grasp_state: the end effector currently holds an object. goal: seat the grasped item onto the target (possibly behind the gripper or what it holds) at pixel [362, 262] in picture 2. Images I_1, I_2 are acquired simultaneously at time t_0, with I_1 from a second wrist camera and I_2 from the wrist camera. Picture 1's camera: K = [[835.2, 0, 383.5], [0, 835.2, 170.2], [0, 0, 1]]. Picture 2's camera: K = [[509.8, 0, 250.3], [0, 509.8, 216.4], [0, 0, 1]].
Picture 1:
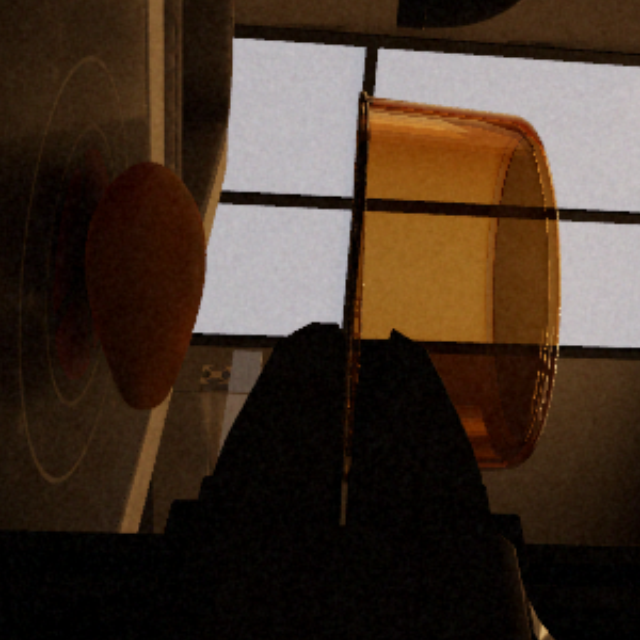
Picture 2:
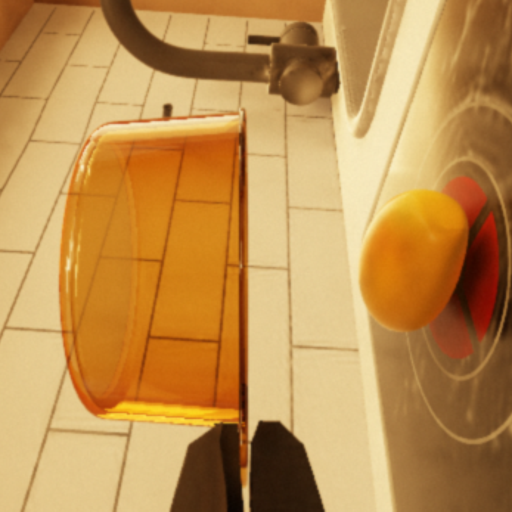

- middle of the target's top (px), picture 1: (204, 268)
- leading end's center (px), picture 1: (350, 281)
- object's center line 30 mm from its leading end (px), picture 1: (483, 286)
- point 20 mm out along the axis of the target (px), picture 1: (294, 272)
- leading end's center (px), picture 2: (245, 266)
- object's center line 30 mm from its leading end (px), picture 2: (135, 266)
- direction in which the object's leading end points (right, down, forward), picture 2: [1.00, 0.00, 0.02]
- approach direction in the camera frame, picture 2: [1.00, 0.06, 0.01]
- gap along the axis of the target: 32.6 mm
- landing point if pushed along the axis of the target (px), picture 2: (363, 273)
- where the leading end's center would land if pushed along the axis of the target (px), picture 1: (202, 275)

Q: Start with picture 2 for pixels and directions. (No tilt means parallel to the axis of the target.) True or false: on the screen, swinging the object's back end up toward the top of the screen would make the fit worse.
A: False

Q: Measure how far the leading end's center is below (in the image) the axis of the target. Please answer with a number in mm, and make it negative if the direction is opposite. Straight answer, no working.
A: +2.9

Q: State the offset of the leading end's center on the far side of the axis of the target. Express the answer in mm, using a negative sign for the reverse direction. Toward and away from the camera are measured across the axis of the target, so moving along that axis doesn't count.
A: -1.9

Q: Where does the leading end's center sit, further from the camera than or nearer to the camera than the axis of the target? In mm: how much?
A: nearer, 1.9 mm
